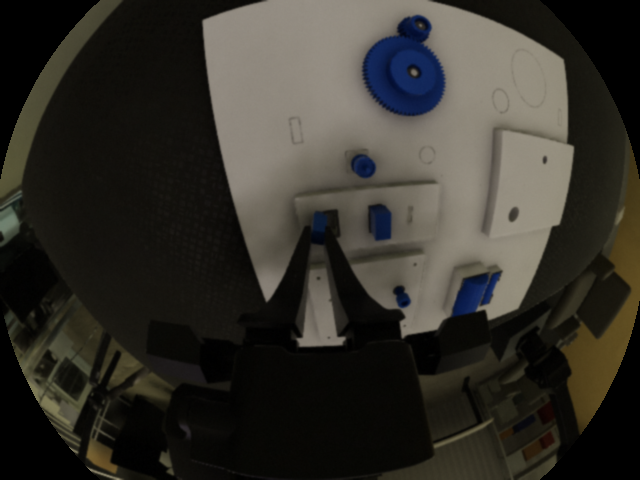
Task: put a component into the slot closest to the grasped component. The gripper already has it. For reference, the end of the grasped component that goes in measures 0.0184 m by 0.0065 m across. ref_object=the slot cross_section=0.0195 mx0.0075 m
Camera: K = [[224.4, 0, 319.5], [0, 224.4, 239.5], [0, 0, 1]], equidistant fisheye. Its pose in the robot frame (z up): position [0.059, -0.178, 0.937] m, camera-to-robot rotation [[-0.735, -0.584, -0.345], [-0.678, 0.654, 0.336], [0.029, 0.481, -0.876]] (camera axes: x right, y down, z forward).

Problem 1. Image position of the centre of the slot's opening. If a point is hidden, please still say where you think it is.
[331, 224]
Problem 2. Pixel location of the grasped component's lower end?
[317, 222]
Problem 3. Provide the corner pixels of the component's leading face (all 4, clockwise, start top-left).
[315, 210], [323, 212], [318, 234], [310, 232]
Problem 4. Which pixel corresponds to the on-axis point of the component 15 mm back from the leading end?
[317, 230]
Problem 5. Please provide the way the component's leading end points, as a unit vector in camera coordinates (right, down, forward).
[-0.04, -0.46, 0.89]
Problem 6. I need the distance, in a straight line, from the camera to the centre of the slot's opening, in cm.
17.4 cm
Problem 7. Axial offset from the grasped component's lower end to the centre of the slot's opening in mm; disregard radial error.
1.6 mm
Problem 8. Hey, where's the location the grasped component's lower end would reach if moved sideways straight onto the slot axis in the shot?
[331, 225]
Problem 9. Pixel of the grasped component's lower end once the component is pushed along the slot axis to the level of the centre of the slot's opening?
[317, 221]
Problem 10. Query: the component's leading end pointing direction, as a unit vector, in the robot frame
[-0.01, 0.02, -1.00]
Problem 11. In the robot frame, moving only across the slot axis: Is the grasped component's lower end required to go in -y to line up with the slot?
yes
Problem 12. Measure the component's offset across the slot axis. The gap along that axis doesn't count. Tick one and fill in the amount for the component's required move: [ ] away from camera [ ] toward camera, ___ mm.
Away from camera, 3.8 mm
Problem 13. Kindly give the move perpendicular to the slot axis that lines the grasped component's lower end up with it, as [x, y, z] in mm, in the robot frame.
[-9.9, -5.6, 0.0]
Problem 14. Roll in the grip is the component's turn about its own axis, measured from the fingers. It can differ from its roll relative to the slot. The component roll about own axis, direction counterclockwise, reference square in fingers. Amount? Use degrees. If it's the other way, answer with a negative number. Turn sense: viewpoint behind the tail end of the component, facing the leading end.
-12
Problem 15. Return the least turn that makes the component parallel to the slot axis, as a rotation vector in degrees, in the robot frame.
[-1, -1, 0]
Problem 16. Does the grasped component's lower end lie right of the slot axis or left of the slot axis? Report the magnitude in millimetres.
left, 10.7 mm
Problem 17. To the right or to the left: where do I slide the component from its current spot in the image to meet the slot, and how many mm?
To the right, 10.7 mm
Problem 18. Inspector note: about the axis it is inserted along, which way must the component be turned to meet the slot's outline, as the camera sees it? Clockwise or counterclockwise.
counterclockwise
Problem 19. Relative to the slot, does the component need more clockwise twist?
No.
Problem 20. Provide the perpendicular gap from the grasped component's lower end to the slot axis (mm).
11.4 mm
